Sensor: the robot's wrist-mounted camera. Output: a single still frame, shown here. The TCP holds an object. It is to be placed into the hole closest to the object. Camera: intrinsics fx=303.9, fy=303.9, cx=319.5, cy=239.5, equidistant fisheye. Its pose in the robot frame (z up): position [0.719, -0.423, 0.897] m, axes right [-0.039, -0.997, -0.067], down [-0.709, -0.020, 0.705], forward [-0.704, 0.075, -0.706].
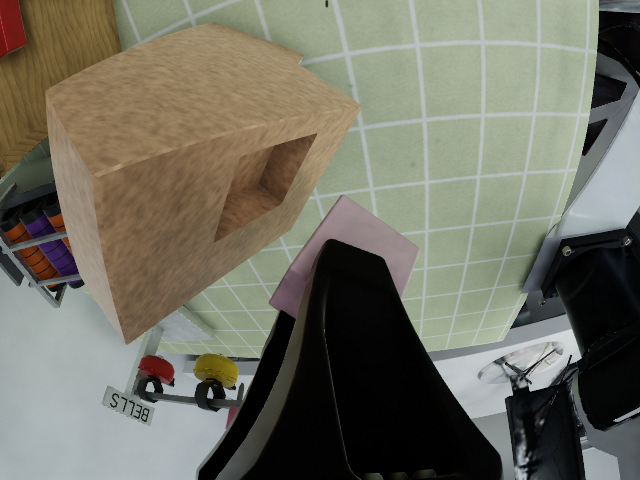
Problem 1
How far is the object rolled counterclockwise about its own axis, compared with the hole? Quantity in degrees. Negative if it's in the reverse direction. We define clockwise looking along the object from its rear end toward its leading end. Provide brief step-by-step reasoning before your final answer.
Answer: Across its leading end, its midline runs from (276, 288) to (325, 218)
Matched to the hole, that would run from (279, 282) to (321, 224)
So it's rolled about 13° counterclockwise
Answer: 13

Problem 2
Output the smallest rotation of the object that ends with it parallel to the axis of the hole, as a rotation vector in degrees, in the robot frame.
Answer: [-10, 5, 0]

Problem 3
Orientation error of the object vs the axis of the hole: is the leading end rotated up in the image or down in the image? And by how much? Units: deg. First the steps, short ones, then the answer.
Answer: Leading end at (303, 250)
10 mm back along its center line: (326, 266)
If it were straight, that would be at (324, 269)
The difference has a component of 3.8 px up in the image
At about 2.88 px/mm, that's 3.8 / 2.88 = 1.3 mm
Its rear end leans asin(1.3 / 10) = 7° that way, so its leading end points down in the image
Answer: down, 7°

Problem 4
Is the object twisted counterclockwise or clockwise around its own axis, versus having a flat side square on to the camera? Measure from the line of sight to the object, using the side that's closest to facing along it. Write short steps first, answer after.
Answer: Across its leading end, its midline runs from (276, 288) to (325, 218)
Square to the camera, that would run from (274, 291) to (331, 209)
So it's rolled about 32° clockwise
Answer: clockwise

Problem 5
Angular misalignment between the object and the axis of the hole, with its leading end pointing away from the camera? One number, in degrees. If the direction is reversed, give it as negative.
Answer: -8

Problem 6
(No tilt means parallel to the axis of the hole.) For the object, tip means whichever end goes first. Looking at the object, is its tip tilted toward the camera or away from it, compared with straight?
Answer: toward

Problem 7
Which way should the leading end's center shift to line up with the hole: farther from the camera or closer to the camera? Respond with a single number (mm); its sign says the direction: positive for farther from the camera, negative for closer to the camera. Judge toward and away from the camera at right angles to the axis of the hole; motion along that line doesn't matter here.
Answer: -5.2

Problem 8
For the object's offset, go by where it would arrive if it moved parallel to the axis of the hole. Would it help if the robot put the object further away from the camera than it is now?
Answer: No

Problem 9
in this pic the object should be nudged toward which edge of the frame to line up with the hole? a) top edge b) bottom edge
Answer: a

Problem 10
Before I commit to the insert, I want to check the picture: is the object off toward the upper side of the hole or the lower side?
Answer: It's off toward the lower side in the picture.

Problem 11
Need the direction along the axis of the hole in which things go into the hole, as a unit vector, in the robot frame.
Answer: [0.40, 0.76, -0.52]

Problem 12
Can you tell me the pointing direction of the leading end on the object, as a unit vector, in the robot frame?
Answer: [0.43, 0.83, -0.35]
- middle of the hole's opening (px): (265, 186)
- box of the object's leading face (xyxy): [266, 192, 342, 304]
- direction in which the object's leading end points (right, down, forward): [-0.82, -0.57, 0.00]
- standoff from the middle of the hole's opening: 24.5 mm
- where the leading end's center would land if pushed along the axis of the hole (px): (254, 206)
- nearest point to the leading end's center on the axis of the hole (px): (316, 231)
